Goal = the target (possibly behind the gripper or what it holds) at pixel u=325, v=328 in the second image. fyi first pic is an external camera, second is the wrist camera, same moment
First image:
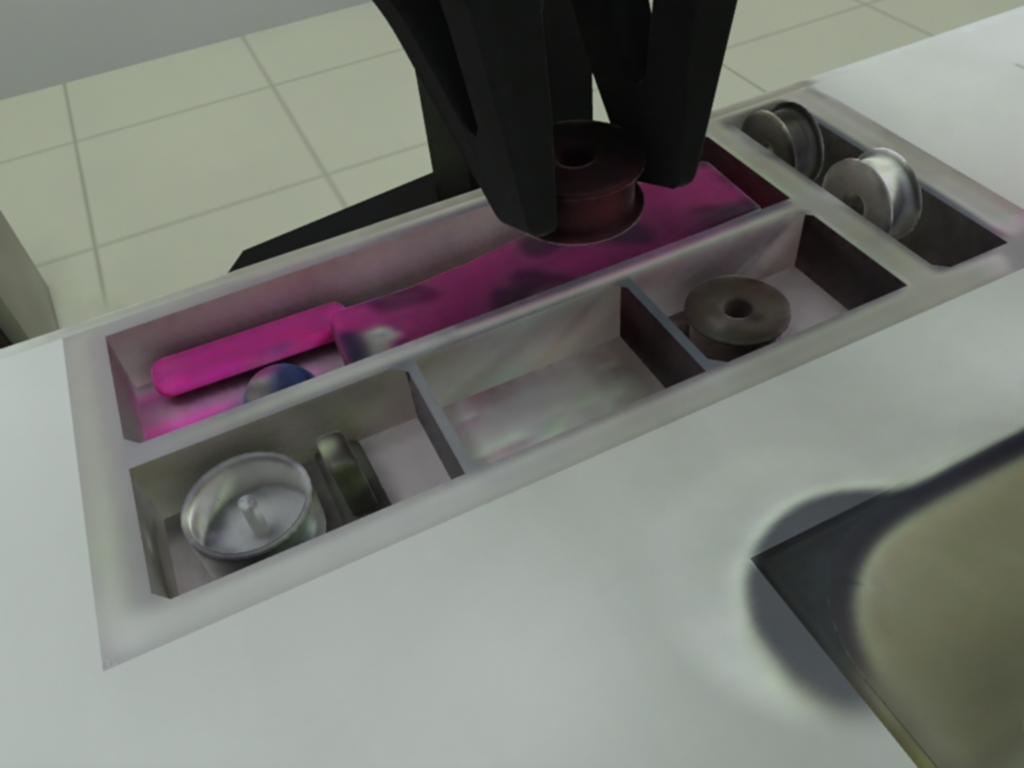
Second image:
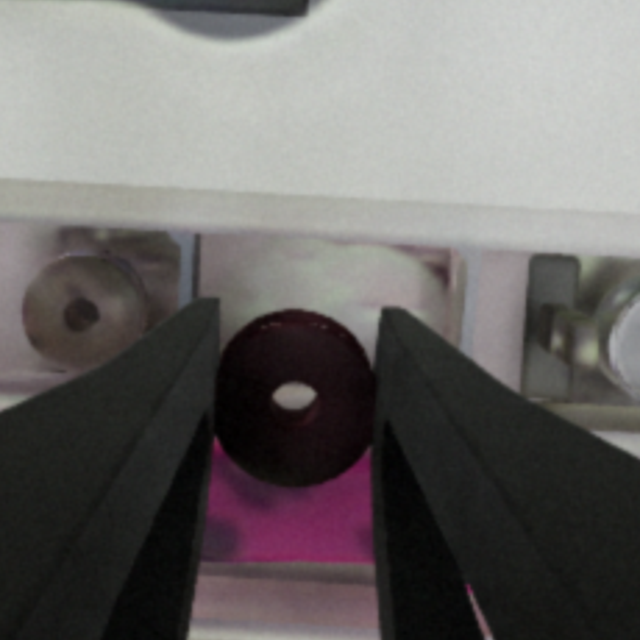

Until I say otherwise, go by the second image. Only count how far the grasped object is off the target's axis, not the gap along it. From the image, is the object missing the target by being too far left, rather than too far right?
Yes
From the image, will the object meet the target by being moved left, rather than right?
No
